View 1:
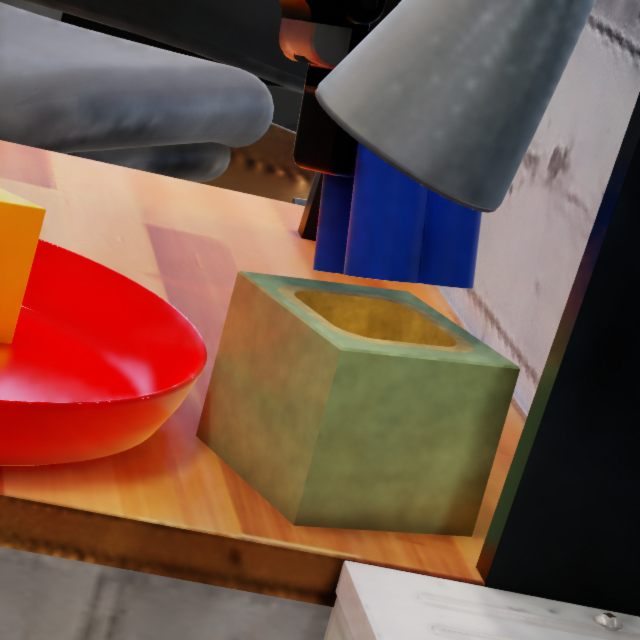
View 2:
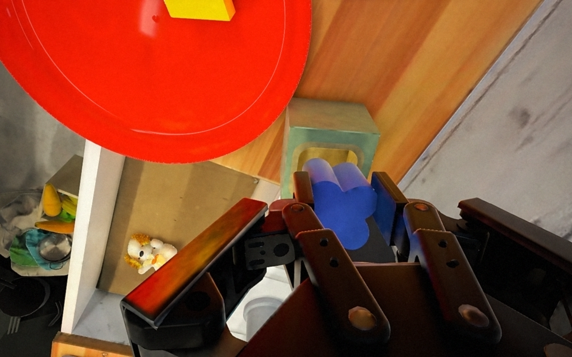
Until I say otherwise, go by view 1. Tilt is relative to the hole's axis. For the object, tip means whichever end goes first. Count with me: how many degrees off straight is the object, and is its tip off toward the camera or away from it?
11 degrees, toward the camera.
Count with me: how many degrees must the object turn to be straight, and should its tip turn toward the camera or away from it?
11 degrees, away from the camera.
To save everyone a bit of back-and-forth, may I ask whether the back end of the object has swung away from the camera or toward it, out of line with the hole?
Away
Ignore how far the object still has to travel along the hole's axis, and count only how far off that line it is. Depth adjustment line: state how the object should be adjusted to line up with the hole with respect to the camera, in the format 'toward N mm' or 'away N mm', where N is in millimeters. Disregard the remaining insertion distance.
away 1.6 mm
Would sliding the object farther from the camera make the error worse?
No
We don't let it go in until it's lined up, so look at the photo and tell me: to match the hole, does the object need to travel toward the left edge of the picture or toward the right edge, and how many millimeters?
Toward the left edge, 1.6 mm
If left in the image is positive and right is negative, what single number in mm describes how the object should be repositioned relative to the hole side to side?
+1.6 mm
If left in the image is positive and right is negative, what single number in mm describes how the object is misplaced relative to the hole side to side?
-1.6 mm
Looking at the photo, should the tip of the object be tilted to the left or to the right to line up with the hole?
To the left.
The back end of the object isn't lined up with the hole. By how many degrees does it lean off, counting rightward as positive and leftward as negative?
-9°
